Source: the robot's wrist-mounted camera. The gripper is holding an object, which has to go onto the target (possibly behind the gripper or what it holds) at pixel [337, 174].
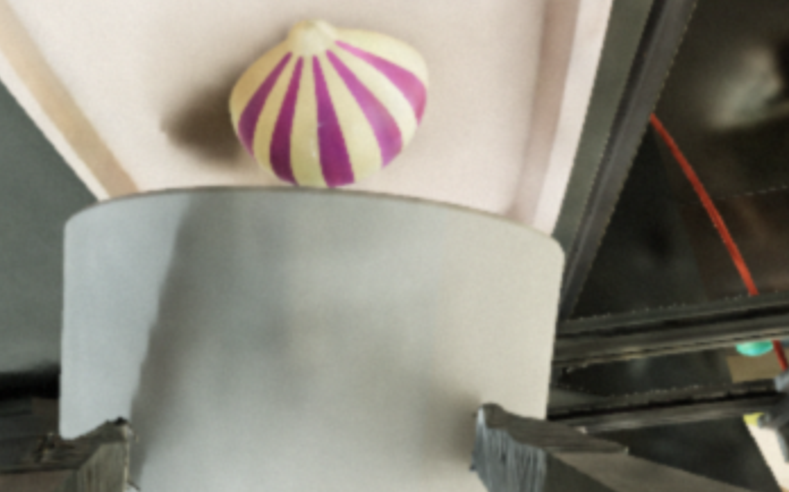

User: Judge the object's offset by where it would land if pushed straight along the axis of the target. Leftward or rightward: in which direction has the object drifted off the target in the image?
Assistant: Leftward
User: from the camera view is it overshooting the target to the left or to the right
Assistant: to the left
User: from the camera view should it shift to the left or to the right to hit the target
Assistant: to the right
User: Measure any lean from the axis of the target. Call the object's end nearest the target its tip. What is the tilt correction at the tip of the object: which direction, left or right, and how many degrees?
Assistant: Left, 10°
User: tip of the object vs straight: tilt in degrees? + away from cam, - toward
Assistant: -15°
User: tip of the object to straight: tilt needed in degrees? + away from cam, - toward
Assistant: +15°
